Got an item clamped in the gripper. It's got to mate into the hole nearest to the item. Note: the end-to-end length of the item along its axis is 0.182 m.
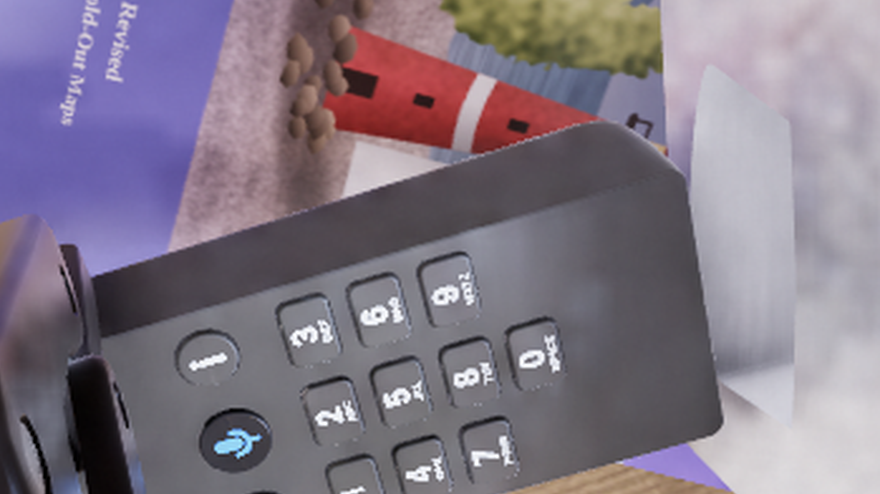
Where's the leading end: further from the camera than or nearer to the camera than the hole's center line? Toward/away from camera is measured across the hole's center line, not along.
further
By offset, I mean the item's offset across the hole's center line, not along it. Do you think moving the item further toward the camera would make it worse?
No
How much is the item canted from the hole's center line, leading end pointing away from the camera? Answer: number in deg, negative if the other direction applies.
-8
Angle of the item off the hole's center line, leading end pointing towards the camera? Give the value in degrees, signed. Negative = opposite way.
8
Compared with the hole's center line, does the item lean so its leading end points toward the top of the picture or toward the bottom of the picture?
up
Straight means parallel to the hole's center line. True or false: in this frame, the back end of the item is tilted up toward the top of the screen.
False
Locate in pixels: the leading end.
(678, 267)
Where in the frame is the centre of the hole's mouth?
(740, 248)
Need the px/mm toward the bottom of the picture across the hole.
7.6
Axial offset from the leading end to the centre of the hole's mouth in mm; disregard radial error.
3.6 mm
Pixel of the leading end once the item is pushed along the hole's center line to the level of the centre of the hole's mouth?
(702, 261)
